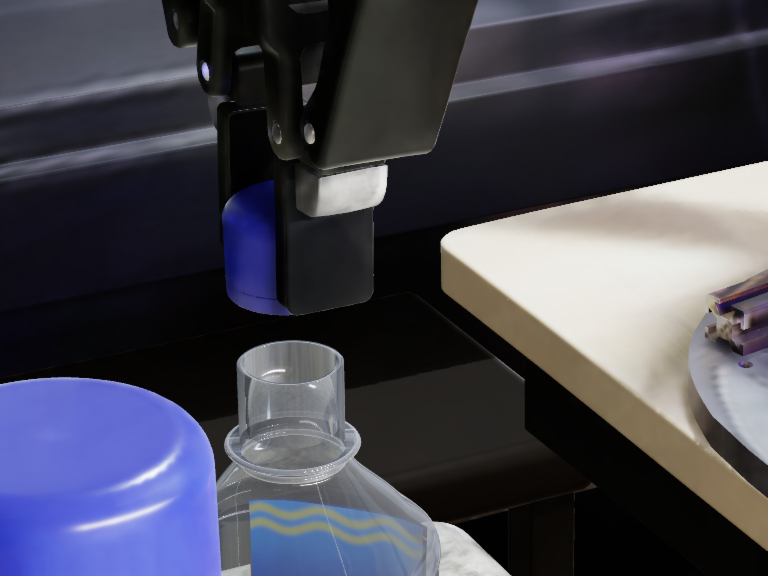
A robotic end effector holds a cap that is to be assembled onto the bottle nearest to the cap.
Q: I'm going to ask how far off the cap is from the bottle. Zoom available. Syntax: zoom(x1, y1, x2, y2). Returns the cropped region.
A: zoom(150, 230, 370, 450)
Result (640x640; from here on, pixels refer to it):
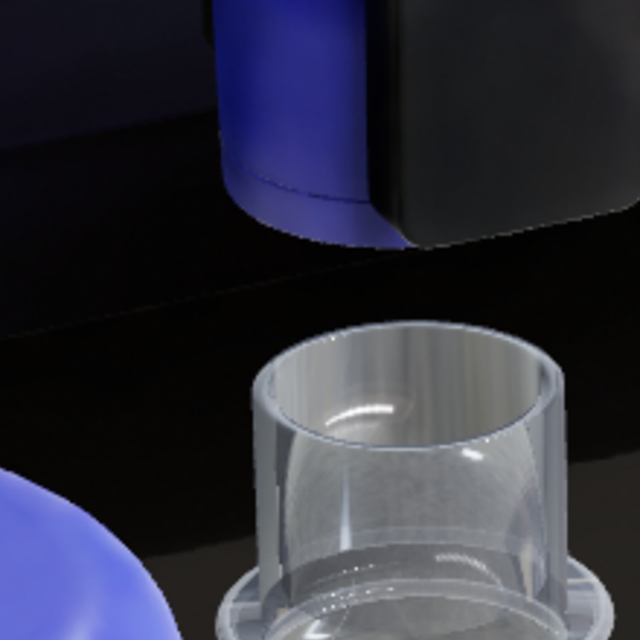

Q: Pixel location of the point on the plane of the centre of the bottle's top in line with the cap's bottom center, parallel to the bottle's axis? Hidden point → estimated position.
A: (419, 378)

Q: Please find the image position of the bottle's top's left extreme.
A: (250, 391)

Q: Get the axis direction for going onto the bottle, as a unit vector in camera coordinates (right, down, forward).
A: [0.01, 0.91, 0.41]

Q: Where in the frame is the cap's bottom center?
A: (413, 165)

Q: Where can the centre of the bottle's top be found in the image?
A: (408, 387)

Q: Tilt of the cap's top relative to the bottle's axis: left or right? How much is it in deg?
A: left, 2°

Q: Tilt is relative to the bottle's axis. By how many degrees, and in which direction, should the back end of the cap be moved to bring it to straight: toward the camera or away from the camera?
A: 2°, away from the camera

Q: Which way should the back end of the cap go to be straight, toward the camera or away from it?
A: Away from the camera, by 2°.

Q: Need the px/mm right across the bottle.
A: 12.4

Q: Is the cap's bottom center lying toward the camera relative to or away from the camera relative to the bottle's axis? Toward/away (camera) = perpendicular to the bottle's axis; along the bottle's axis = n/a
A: away
